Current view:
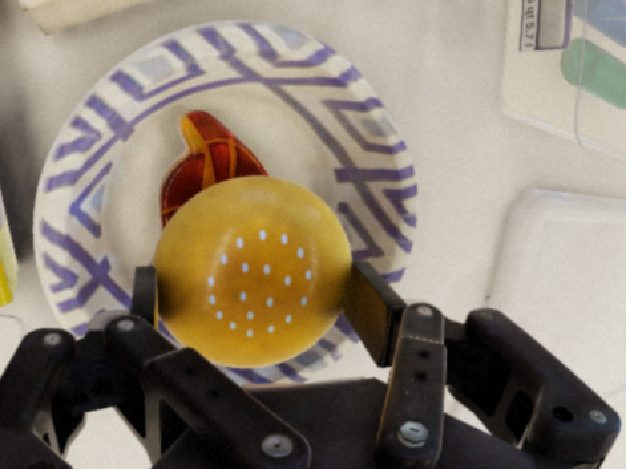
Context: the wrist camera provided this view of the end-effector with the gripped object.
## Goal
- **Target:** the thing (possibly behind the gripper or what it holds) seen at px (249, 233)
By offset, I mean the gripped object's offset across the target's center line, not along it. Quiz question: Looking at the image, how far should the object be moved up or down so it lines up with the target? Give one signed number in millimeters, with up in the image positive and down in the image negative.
+13 mm
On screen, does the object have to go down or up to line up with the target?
Up
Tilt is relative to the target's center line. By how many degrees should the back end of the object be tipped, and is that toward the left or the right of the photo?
7°, toward the right.
